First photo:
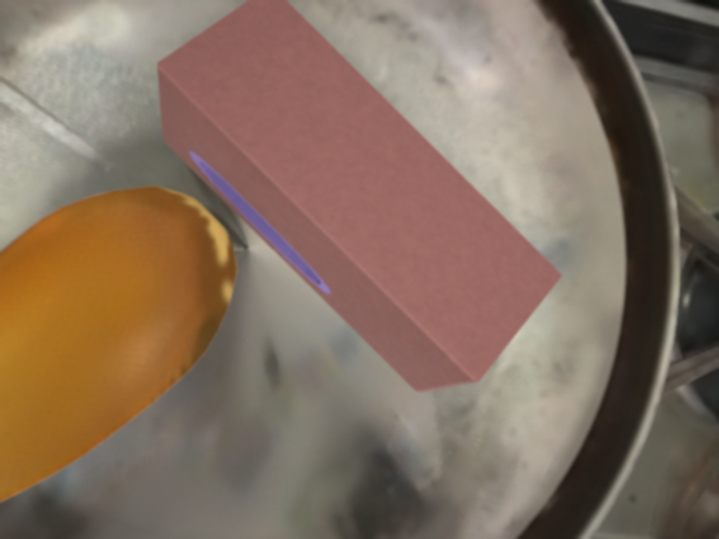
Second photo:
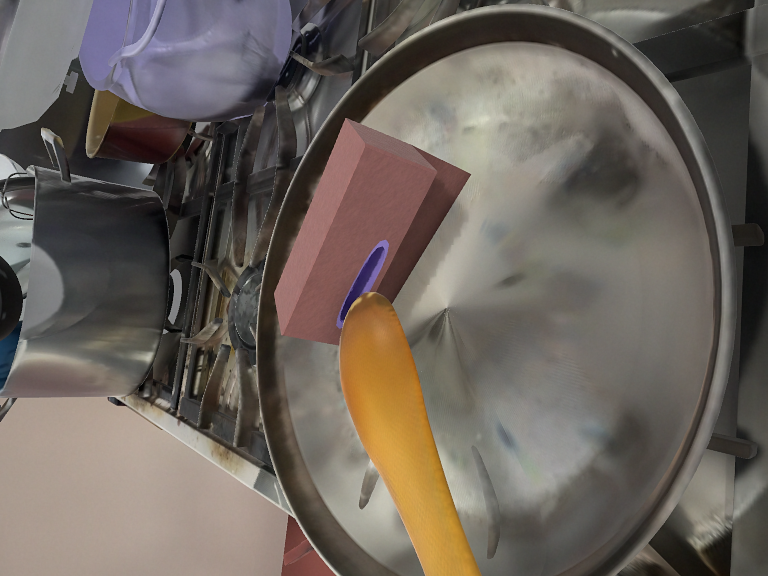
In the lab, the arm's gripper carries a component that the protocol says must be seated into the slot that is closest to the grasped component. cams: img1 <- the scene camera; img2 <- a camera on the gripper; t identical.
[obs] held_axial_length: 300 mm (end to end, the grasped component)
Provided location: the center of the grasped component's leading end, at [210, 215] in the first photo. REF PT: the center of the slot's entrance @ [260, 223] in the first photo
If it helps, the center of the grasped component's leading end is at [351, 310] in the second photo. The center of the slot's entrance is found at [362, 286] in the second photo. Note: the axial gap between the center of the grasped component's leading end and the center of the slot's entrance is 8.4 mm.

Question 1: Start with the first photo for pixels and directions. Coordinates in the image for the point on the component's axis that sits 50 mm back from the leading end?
[26, 369]
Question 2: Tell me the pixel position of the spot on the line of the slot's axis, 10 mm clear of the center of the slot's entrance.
[230, 250]
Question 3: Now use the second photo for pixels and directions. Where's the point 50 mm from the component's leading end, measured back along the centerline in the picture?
[383, 394]
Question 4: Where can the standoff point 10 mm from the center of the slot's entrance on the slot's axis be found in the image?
[367, 299]
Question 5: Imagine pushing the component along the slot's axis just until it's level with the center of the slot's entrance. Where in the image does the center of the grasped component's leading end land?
[346, 299]
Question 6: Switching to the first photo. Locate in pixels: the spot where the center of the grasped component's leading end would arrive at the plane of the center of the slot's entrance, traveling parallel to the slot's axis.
[236, 193]
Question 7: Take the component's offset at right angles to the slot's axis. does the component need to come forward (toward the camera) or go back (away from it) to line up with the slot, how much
back, 2.0 mm
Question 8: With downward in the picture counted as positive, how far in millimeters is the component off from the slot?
-9.1 mm
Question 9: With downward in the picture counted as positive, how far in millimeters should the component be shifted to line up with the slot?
+9.1 mm
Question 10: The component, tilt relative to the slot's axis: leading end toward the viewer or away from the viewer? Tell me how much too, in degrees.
Toward, 1 degree
